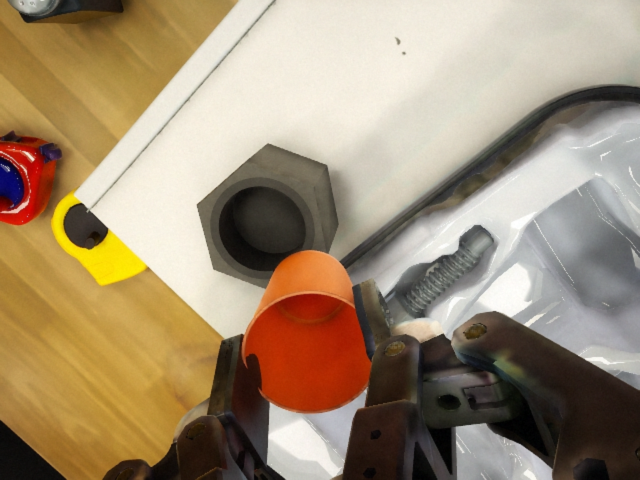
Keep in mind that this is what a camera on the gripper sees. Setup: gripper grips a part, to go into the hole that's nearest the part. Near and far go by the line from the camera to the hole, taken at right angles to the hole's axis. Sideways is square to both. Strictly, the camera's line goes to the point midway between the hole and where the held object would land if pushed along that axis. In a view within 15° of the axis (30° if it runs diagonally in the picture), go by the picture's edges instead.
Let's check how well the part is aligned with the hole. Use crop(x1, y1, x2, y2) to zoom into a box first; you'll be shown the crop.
crop(200, 150, 520, 470)
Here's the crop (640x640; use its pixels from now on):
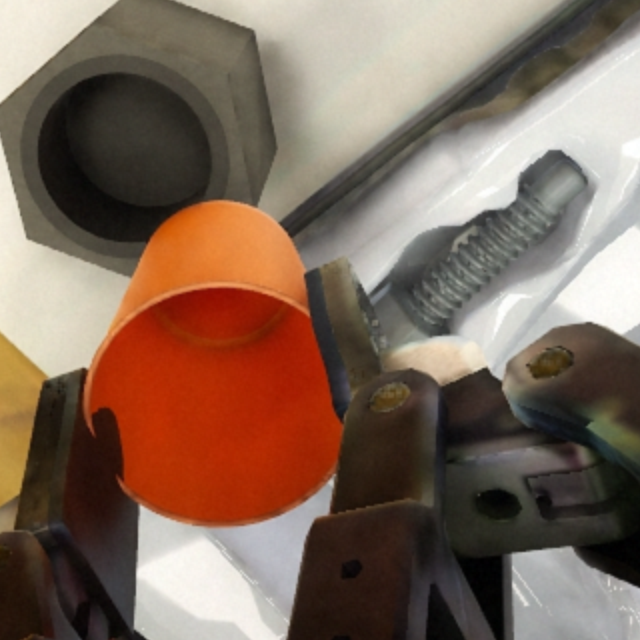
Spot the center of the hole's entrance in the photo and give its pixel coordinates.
(123, 159)
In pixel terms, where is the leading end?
(220, 273)
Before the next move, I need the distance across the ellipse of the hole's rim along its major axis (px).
178 px
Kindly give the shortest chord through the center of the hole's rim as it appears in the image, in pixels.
164 px
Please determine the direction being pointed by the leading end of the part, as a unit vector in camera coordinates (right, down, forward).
[-0.01, -0.32, 0.95]
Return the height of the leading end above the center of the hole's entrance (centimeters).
2.37 cm
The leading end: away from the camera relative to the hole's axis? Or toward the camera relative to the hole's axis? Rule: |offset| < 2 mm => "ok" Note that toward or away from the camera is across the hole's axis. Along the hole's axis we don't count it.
ok
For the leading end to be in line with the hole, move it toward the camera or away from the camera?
Toward
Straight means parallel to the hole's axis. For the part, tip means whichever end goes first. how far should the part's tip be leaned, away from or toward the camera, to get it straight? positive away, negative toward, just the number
-5°
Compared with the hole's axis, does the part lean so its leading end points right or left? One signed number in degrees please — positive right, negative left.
-7
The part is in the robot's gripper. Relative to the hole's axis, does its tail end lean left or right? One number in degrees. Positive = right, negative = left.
7
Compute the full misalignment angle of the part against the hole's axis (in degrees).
9 deg
